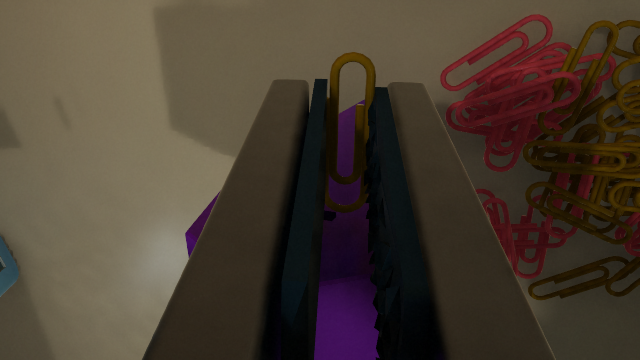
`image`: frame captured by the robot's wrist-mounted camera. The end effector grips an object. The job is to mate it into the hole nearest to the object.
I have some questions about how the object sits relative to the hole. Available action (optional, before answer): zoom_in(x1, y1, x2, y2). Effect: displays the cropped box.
zoom_in(230, 30, 510, 310)
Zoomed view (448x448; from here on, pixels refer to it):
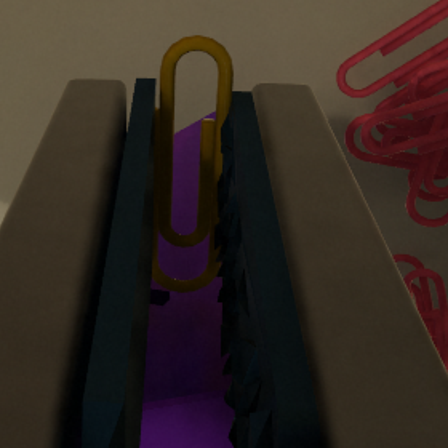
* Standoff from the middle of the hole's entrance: 1.9 mm
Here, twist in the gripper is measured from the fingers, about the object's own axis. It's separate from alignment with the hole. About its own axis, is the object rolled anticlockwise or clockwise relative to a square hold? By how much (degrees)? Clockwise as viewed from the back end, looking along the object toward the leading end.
Clockwise, 2°
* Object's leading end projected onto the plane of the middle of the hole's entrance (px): (181, 306)
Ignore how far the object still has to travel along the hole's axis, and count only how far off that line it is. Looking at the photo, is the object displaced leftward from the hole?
No
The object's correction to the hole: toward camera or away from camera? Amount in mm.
Away from camera, 2.8 mm.
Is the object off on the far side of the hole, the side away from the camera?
No
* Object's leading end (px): (181, 292)
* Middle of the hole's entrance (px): (127, 292)
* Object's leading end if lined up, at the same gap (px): (126, 278)
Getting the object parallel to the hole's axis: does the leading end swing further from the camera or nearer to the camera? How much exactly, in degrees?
Nearer, 1°
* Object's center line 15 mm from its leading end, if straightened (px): (184, 170)
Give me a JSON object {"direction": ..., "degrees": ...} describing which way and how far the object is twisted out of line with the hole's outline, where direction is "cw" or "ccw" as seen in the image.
{"direction": "ccw", "degrees": 11}
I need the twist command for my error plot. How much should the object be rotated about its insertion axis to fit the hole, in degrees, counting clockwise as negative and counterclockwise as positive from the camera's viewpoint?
-11°
